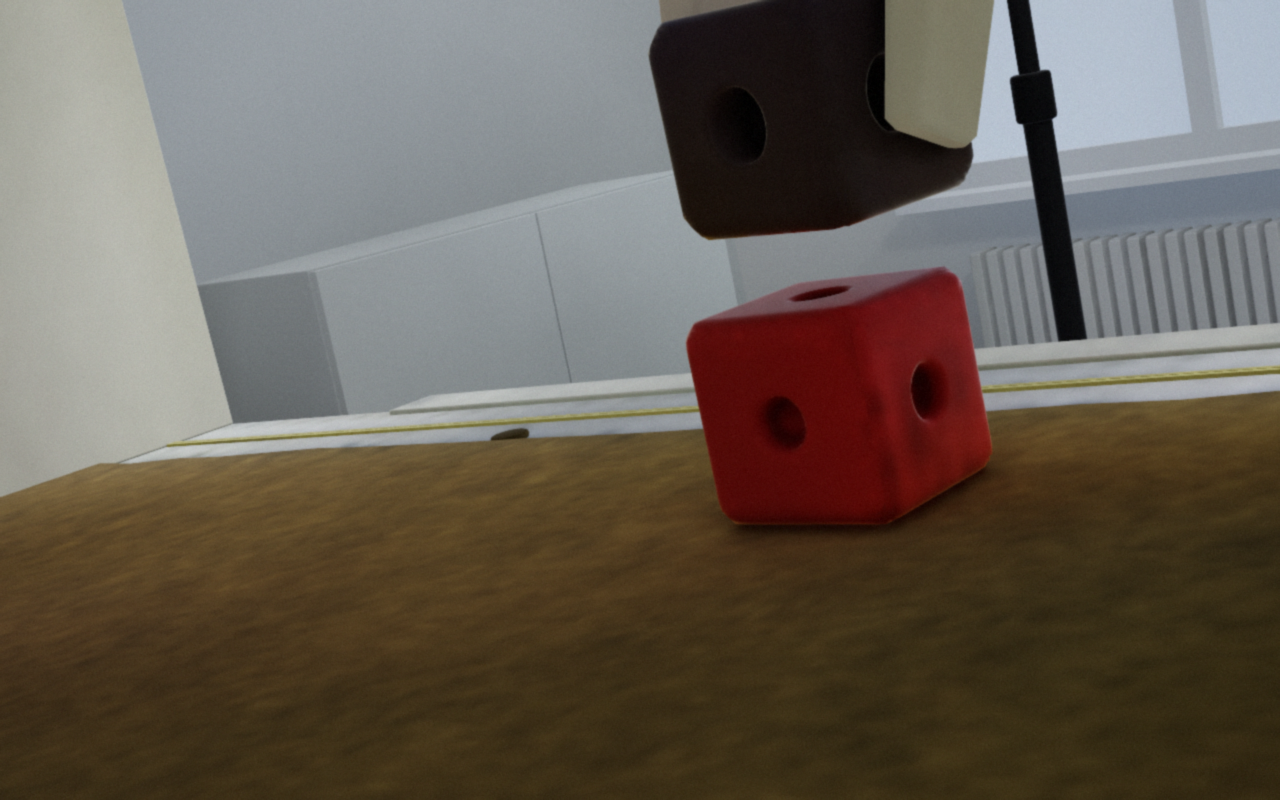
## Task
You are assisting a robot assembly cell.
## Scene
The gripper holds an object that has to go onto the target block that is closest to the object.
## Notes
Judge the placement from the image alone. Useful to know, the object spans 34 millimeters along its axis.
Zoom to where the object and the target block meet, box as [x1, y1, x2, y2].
[530, 0, 1090, 560]
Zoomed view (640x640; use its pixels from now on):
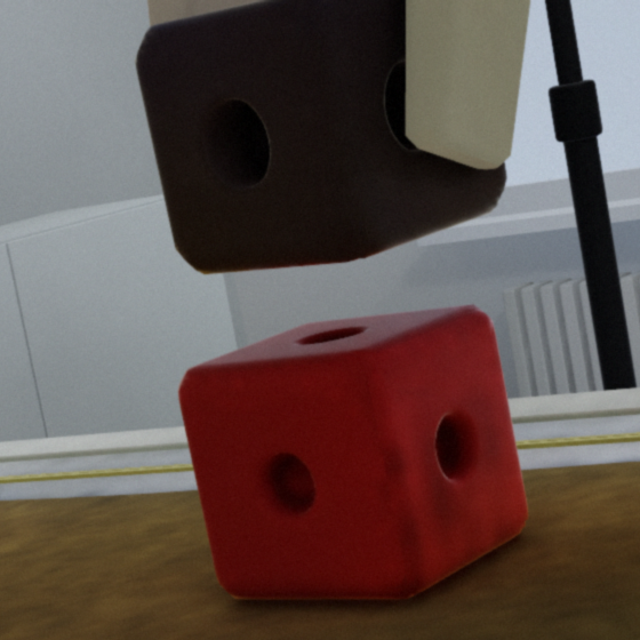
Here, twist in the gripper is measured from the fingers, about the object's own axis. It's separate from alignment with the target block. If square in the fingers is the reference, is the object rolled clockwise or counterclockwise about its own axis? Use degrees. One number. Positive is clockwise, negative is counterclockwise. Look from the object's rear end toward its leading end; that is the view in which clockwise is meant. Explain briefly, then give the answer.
Across its leading end, its midline runs from (259, 251) to (440, 234)
Square in the fingers, that would run from (248, 255) to (451, 230)
So it's rolled about 9° clockwise
=> +9
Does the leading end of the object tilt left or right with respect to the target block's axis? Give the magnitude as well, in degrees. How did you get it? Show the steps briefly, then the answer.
Leading end at (346, 243)
30 mm back along its center line: (302, 24)
If it were straight, that would be at (306, 23)
The difference has a component of 4.2 px left
At about 7.52 px/mm, that's 4.2 / 7.52 = 0.6 mm
Its rear end leans asin(0.6 / 30) = 1° that way, so its leading end points right
=> 1° right
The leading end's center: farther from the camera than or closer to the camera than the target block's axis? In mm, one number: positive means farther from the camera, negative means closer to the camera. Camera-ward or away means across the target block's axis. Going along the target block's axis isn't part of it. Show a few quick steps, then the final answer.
Leading end at (346, 243), target block at (332, 333)
Gap along the axis ≈ 11.7 mm
Pushed straight on, it lands at (361, 326)
Its miss has a component of 1.6 px farther from the camera
Scale that way ≈ 0.94 px/mm
Offset = 1.6 / 0.94 = 1.7 mm
=> +1.7
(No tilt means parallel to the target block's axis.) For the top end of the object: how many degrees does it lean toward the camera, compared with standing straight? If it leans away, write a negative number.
+2°
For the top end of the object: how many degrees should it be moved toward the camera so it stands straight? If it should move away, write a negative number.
-2°
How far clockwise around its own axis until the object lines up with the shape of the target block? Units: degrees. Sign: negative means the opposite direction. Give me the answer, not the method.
-8
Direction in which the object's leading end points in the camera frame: [0.22, 0.96, 0.20]
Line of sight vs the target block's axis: 83°
